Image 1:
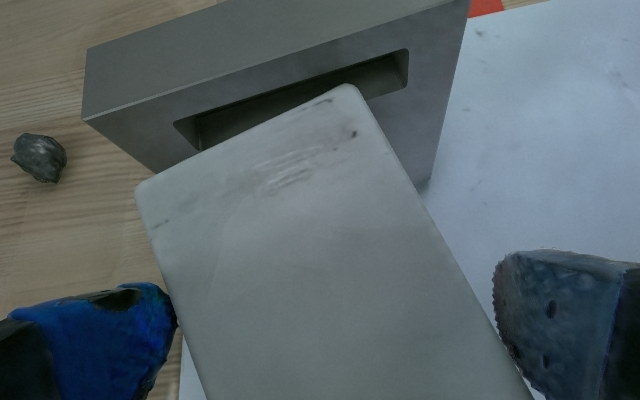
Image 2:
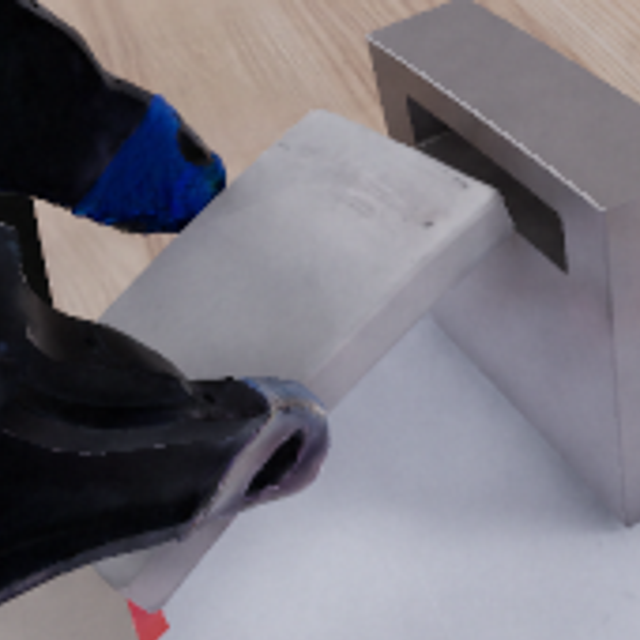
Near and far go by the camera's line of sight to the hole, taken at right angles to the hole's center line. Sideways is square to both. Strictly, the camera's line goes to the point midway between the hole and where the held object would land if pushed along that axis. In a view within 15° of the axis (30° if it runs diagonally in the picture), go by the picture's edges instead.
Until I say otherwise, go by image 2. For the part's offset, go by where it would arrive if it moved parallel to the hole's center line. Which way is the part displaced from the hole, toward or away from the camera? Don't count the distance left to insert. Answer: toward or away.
away

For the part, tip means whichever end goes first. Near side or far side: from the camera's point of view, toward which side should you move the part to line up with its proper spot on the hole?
Near side

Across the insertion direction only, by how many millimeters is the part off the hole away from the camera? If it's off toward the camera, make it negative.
+10.4 mm

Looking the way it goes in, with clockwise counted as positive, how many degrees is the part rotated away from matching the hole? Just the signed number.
+2.6

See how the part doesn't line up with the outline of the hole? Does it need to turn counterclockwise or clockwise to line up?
counterclockwise

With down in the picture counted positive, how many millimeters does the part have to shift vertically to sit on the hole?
9.4 mm

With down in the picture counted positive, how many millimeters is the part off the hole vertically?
-9.4 mm

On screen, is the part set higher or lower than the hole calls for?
higher

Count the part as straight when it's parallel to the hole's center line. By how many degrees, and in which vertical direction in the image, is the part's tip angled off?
16.7° up
